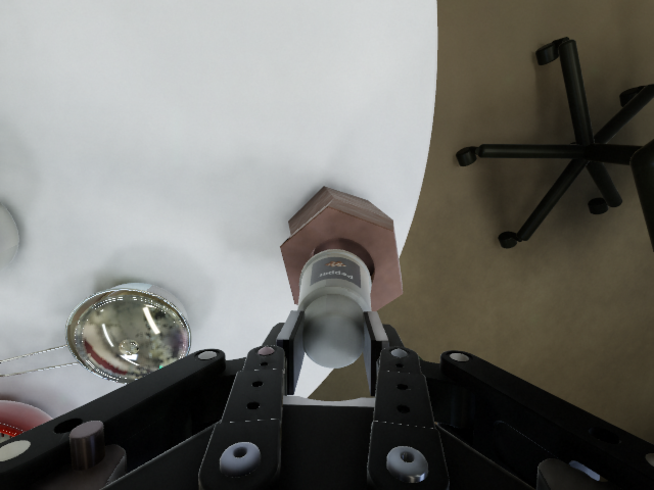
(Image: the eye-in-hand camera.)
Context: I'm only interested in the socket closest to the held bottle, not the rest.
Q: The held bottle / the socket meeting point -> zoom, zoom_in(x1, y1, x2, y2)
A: zoom_in(200, 160, 430, 390)
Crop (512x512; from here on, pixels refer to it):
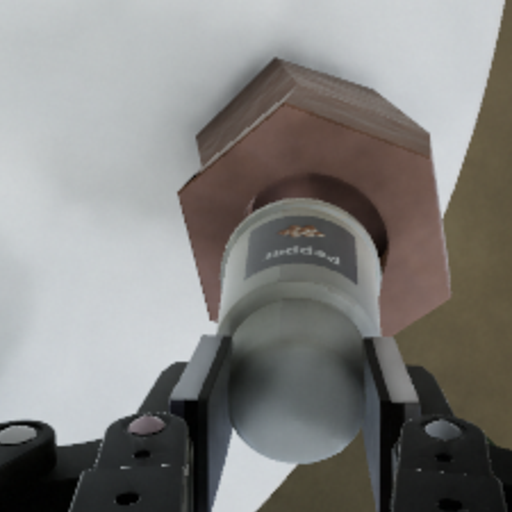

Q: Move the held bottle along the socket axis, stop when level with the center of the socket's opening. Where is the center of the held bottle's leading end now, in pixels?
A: (311, 243)

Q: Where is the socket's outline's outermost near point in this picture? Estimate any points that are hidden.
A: (336, 177)

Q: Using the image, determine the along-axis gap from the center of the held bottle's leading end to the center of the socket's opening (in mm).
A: 22

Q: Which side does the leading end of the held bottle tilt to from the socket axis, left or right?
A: left

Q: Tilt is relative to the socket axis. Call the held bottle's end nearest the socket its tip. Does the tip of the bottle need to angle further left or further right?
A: Further right

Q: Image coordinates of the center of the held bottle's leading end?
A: (300, 273)

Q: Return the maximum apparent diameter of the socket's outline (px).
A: 151

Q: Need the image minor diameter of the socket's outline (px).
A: 137

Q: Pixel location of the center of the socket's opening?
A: (312, 245)

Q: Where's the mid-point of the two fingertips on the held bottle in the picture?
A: (296, 379)

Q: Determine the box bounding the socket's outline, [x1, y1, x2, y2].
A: [239, 173, 388, 311]

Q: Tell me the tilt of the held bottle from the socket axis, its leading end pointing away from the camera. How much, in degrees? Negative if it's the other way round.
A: 6

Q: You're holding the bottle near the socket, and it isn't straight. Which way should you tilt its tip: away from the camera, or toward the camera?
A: toward

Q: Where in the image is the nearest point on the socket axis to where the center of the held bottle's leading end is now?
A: (302, 274)
